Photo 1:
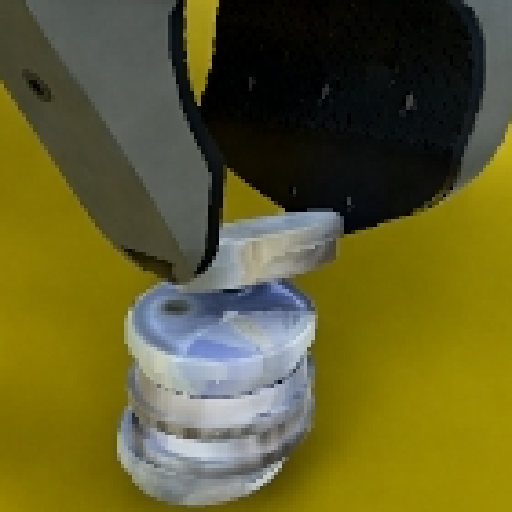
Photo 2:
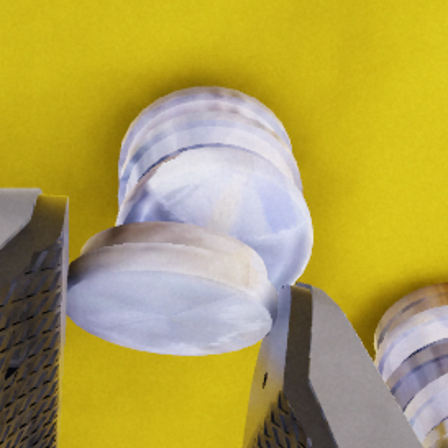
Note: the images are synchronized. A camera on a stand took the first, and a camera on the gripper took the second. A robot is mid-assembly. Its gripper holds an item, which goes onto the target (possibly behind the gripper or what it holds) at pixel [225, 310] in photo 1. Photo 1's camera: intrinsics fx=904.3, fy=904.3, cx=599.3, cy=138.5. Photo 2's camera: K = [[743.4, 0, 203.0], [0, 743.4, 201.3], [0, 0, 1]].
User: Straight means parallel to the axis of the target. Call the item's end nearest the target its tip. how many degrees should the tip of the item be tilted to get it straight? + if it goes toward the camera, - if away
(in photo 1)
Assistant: -20.5°
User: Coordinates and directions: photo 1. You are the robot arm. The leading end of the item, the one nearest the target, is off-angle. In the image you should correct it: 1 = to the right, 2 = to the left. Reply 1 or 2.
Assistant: 2
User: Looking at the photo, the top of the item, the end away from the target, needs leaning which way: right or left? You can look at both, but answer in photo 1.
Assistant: right
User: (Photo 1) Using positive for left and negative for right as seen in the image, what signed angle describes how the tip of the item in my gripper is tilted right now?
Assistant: -13.0°
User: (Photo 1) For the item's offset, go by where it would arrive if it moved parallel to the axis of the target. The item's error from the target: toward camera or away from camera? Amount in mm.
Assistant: Away from camera, 3.3 mm.
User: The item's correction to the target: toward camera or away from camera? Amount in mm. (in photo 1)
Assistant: Toward camera, 3.3 mm.
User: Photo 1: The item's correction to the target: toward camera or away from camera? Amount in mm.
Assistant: Toward camera, 3.3 mm.
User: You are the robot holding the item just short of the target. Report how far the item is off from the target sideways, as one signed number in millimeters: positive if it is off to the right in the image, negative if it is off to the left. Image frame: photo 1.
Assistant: +4.2 mm
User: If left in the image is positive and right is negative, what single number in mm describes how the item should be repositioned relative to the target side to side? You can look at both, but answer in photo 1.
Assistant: +4.2 mm
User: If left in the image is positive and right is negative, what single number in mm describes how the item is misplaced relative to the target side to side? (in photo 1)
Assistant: -4.2 mm
